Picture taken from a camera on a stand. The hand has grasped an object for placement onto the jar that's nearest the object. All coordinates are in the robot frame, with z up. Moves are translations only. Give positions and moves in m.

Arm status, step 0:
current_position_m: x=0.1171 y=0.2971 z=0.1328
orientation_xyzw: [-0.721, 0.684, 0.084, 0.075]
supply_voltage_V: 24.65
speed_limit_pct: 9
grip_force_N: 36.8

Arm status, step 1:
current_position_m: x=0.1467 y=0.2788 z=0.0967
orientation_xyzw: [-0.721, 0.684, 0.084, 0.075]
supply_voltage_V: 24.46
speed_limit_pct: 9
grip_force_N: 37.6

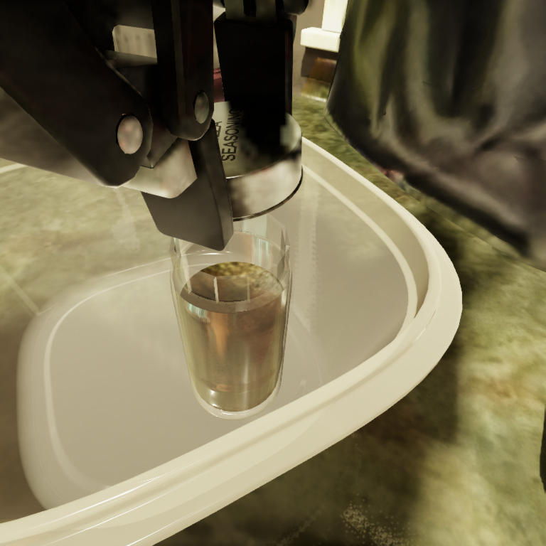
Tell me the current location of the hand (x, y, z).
x=0.1467 y=0.2788 z=0.0967
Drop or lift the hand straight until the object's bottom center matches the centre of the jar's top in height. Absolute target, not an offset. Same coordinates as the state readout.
x=0.1467 y=0.2788 z=0.0832
